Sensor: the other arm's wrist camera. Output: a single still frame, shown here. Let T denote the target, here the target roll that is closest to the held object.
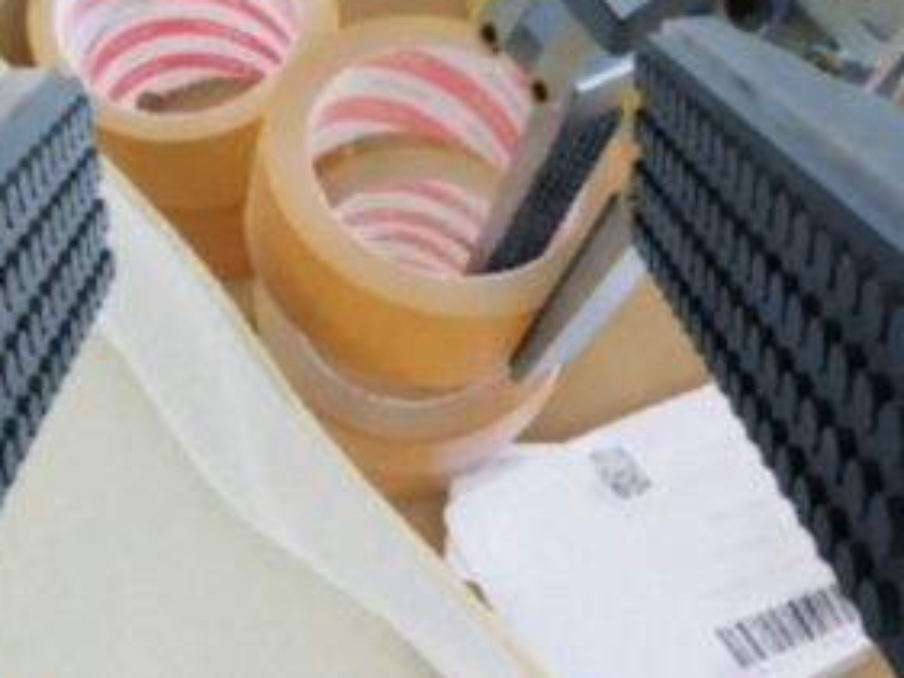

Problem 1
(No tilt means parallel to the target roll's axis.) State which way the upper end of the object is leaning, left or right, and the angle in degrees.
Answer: Right, 13 degrees
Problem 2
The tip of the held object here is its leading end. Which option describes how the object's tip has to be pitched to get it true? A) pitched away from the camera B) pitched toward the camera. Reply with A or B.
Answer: A
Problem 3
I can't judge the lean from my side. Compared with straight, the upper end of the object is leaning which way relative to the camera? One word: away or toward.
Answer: away
